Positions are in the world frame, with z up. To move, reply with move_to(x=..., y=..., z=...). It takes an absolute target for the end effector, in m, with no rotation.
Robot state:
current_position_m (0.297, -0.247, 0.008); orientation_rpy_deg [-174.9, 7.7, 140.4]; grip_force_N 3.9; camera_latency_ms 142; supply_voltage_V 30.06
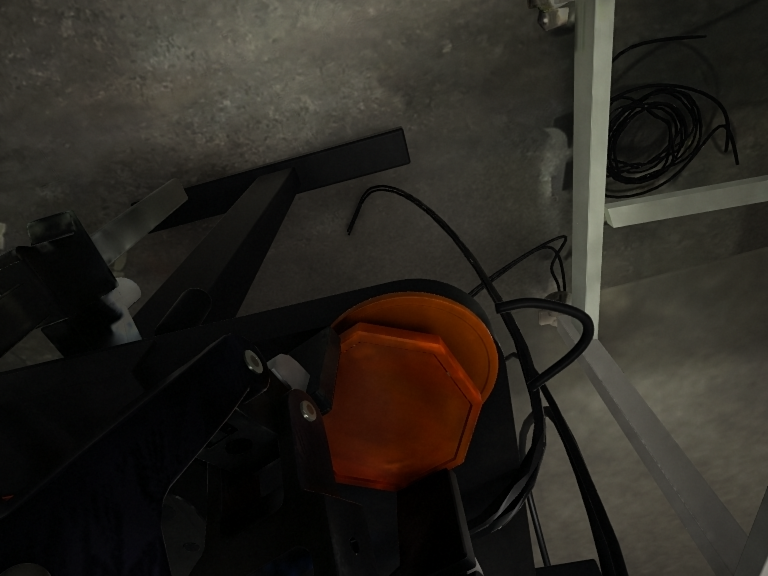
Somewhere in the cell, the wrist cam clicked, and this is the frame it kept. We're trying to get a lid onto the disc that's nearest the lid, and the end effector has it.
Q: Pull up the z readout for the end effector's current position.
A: 0.008
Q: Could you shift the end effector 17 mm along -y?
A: move_to(x=0.297, y=-0.264, z=0.008)
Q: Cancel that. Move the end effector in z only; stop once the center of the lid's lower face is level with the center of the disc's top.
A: move_to(x=0.297, y=-0.247, z=0.000)
